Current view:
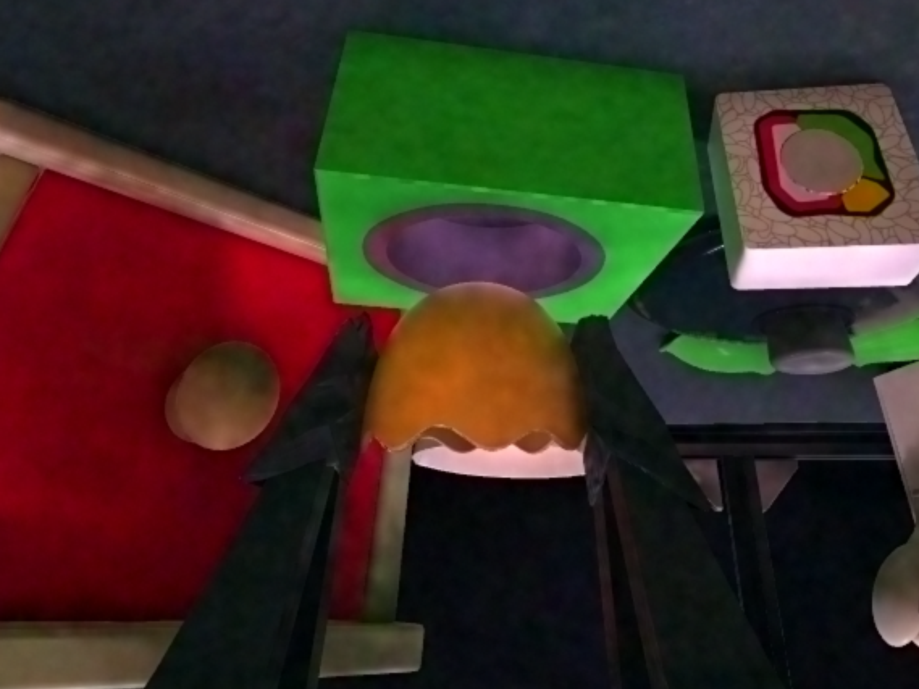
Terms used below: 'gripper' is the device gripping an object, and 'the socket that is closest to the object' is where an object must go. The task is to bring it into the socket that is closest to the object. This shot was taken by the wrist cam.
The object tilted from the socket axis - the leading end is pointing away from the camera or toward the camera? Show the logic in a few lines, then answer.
Leading end at (480, 285)
30 mm back along its center line: (473, 446)
If it were straight, that would be at (469, 444)
The difference has a component of 3.5 px away from the camera
At about 0.92 px/mm, that's 3.5 / 0.92 = 3.8 mm
Its tail end leans asin(3.8 / 30) = 7° that way, so its leading end points toward the camera
Answer: toward

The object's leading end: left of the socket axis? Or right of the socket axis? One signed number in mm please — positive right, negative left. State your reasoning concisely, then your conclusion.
Leading end at (480, 285), socket at (483, 259)
Gap along the axis ≈ 6.8 mm
Pushed straight in, it lands at (482, 254)
Its miss has a component of 2.1 px left
Scale that way ≈ 4.58 px/mm
Offset = 2.1 / 4.58 = 0.5 mm
Answer: -0.5

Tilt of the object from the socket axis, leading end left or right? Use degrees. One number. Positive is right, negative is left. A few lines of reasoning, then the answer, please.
Leading end at (480, 285)
30 mm back along its center line: (473, 446)
If it were straight, that would be at (469, 444)
The difference has a component of 3.9 px right
At about 5.39 px/mm, that's 3.9 / 5.39 = 0.7 mm
Its tail end leans asin(0.7 / 30) = 1° that way, so its leading end points left
Answer: -1

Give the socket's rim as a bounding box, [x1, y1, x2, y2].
[386, 215, 581, 294]

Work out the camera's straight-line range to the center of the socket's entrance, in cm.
14.9 cm

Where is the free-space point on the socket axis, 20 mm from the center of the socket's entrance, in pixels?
(478, 353)
